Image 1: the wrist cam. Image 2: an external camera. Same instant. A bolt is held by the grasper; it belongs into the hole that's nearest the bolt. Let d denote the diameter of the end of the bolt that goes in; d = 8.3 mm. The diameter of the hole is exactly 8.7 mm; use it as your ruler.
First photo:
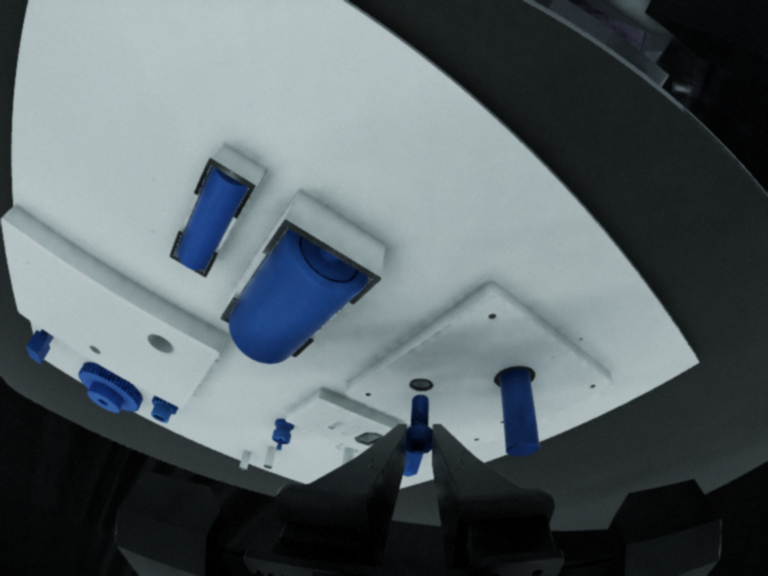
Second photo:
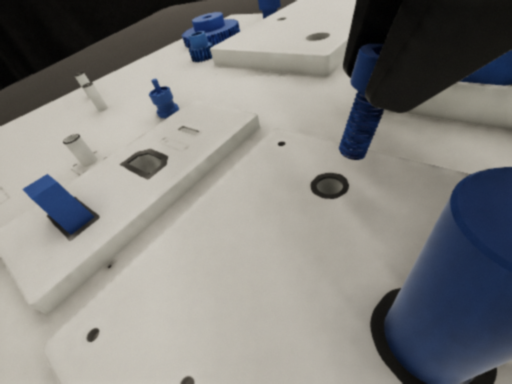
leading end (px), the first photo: (420, 400)
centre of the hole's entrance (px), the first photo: (421, 385)
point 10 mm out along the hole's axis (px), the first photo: (420, 401)
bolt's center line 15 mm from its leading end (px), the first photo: (419, 423)
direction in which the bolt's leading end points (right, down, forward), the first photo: [0.08, -0.53, 0.84]
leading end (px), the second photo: (351, 152)
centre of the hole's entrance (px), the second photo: (329, 185)
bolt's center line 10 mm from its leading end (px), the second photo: (362, 123)
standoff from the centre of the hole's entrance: 0.0127 m
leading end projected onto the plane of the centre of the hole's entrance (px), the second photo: (348, 181)
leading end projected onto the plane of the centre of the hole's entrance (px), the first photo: (421, 378)

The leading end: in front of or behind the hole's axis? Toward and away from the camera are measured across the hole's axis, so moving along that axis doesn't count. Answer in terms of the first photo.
in front

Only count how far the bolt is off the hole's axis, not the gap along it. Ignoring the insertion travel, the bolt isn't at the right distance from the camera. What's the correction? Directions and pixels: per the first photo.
Move it farther from the camera.

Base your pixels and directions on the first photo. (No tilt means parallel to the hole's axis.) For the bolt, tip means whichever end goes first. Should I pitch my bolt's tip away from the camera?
No.

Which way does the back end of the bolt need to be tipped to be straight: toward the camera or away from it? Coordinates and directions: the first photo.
The back end needs to be tipped away from the camera.
